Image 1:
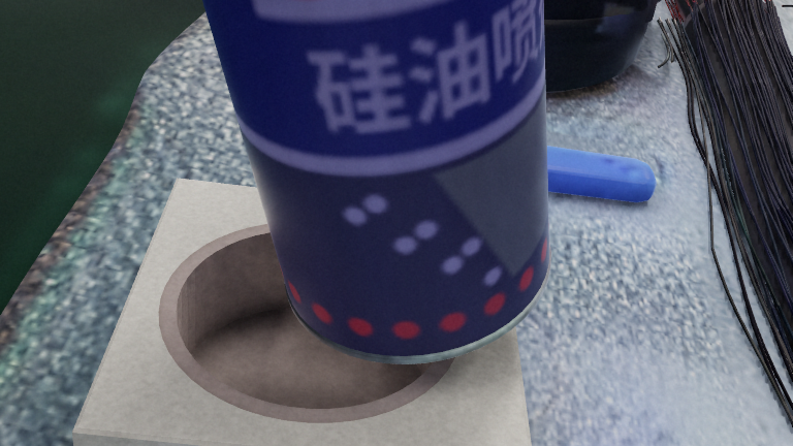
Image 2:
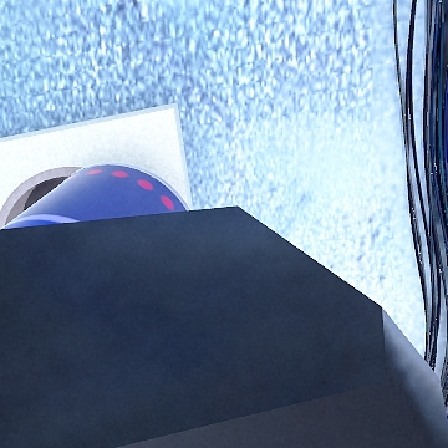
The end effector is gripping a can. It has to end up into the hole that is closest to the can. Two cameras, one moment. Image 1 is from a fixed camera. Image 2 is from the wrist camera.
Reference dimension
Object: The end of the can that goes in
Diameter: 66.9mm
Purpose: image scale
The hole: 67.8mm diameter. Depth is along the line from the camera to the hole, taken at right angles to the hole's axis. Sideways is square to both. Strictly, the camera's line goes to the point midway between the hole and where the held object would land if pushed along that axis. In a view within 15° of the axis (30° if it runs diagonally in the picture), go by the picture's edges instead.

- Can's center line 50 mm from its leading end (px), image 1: (391, 96)
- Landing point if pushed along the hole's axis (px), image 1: (409, 304)
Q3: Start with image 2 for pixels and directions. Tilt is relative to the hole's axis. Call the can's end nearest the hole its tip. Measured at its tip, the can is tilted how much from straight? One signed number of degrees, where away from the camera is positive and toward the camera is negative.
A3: -13.9°
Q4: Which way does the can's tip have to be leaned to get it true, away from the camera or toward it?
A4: Away
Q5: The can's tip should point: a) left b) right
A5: a
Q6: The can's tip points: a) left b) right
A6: b
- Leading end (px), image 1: (416, 263)
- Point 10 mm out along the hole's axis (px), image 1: (316, 278)
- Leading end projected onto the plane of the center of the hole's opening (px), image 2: (124, 230)
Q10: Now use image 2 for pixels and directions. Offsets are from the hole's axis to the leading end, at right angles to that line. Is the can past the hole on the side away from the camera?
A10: No
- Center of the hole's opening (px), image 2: (73, 250)
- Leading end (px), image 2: (120, 239)
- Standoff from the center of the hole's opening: 13.6 mm
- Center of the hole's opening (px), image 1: (313, 308)
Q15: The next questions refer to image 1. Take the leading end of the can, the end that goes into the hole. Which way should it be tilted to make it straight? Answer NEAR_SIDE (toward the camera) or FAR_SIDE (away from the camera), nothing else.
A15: NEAR_SIDE
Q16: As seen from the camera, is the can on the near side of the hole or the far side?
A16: far
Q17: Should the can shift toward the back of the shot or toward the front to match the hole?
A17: Toward the front
